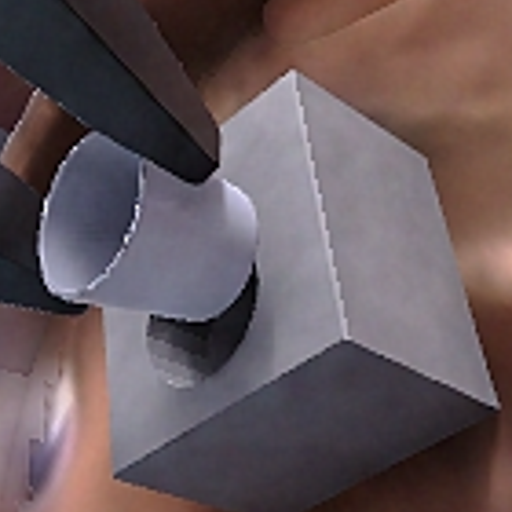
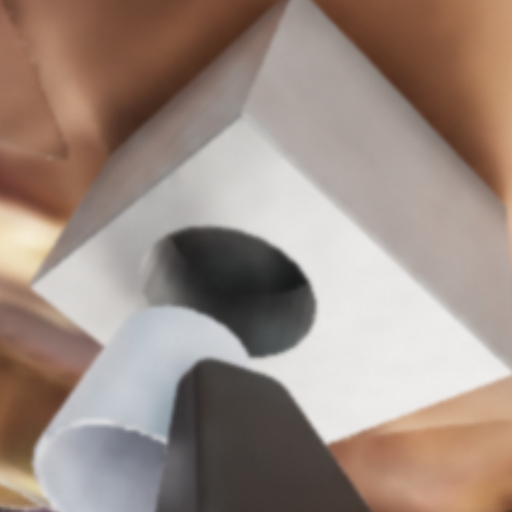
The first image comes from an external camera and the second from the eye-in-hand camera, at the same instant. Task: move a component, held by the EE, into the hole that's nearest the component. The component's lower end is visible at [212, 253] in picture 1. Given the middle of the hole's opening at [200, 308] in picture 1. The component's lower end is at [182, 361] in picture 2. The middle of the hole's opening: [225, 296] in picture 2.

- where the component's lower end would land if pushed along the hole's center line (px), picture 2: [193, 330]
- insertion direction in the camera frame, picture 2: [0.28, -0.59, 0.76]
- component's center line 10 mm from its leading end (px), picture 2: [157, 424]
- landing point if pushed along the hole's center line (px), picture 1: [241, 267]
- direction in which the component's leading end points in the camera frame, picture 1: [0.74, 0.26, 0.61]

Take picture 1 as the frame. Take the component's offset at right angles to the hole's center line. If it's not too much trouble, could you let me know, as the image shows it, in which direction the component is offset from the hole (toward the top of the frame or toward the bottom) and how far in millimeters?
Toward the top of the frame, 7 mm

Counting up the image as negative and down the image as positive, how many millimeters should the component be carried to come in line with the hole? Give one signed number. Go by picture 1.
+7 mm

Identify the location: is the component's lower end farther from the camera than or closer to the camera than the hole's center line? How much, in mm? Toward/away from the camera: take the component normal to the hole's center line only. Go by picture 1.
4 mm closer

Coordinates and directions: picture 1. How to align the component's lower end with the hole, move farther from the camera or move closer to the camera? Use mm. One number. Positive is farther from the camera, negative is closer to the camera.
4

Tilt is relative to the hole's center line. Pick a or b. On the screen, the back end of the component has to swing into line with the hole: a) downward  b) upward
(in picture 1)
b

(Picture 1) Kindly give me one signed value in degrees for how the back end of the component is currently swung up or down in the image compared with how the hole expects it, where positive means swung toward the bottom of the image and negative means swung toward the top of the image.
+5°
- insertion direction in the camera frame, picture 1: [0.71, 0.35, 0.62]
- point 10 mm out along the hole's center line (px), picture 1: [143, 283]
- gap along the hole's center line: 5 mm
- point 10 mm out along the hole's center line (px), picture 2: [204, 358]

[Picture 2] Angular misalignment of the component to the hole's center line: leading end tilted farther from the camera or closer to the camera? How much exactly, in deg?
5° farther
